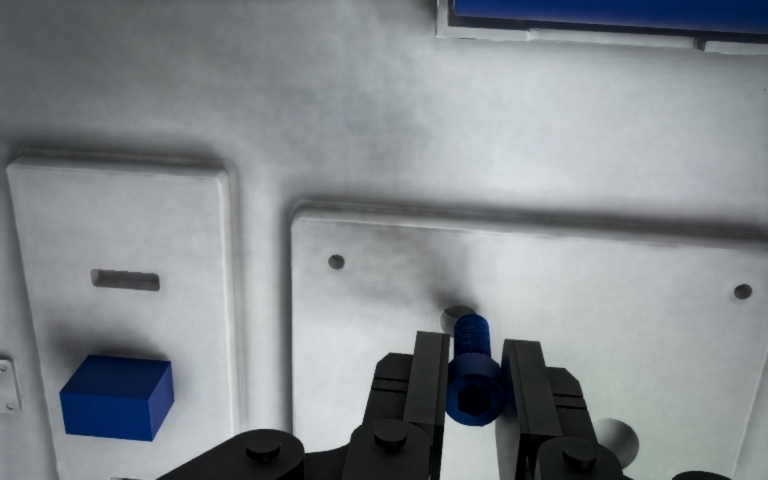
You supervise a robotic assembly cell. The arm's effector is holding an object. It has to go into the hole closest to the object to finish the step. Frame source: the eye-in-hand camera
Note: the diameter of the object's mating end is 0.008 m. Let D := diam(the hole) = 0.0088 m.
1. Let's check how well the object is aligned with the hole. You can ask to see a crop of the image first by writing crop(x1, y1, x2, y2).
crop(400, 250, 540, 390)
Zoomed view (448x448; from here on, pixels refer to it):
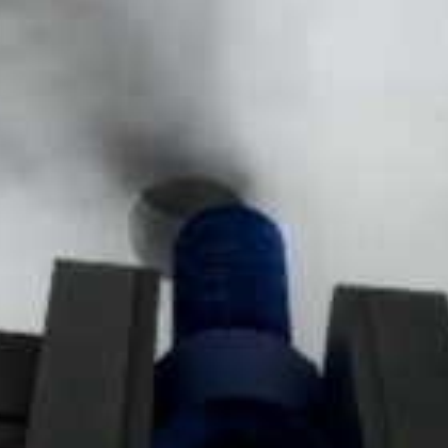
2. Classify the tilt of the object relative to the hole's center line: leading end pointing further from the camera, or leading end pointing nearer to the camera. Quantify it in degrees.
1° further
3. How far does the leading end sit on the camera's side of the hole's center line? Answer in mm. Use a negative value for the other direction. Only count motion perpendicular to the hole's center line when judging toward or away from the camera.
0
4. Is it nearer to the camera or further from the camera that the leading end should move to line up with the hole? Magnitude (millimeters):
0 mm
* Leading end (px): (228,253)
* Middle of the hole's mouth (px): (189,230)
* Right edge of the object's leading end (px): (286,253)
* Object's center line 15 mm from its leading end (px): (232,366)
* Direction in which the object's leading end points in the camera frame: [0.08, -0.40, 0.91]
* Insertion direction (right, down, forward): [0.09, -0.41, 0.91]
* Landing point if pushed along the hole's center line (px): (228,226)
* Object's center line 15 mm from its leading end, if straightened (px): (230,370)
